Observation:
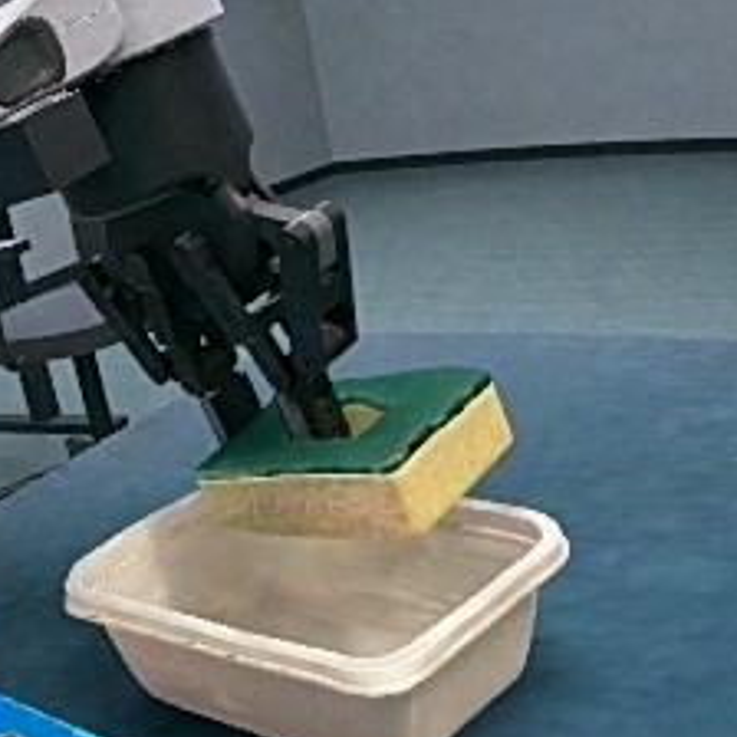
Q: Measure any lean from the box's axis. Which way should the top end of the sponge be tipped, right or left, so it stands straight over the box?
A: It should be tipped right.
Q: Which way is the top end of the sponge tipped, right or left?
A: It's tipped left.
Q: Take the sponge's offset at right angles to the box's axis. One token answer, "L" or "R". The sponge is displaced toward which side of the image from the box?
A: R
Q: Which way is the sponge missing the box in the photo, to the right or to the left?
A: It's missing it to the right.
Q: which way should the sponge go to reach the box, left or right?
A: left
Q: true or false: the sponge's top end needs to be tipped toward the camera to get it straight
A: false
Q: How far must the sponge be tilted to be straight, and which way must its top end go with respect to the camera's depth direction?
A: 4 degrees, top end away from the camera
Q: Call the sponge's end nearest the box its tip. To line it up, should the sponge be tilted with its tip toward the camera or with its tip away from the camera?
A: Tilt it 4° with its tip toward the camera.
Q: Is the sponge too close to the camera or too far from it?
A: Too far
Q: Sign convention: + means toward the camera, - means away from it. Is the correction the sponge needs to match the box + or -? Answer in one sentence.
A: The correction is +.
